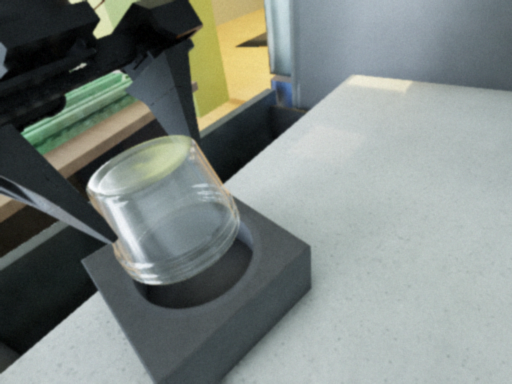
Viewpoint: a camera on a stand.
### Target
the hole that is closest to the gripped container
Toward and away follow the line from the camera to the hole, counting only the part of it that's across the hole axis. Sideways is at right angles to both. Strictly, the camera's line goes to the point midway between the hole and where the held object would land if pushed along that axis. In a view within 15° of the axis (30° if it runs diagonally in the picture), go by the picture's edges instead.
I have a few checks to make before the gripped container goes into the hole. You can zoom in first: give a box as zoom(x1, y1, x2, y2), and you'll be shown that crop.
zoom(80, 130, 320, 370)
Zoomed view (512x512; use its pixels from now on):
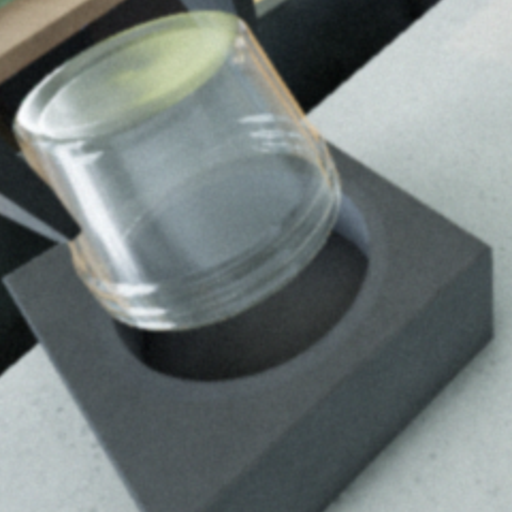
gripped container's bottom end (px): (222, 228)
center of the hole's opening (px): (241, 260)
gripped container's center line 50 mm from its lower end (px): (152, 105)
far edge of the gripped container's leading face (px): (201, 170)
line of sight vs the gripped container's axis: 55 deg
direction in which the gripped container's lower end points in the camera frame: [0.28, 0.79, 0.54]
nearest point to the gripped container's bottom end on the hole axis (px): (235, 243)
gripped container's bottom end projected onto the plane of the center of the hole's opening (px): (229, 245)
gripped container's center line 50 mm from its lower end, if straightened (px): (173, 110)

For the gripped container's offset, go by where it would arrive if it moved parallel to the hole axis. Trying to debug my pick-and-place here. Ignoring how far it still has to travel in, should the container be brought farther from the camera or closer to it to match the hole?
Closer

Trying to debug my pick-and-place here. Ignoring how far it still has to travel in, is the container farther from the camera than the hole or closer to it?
Farther

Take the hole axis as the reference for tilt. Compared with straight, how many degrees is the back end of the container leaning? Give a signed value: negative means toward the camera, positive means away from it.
+8°

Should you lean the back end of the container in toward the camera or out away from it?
toward

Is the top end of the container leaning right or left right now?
Left
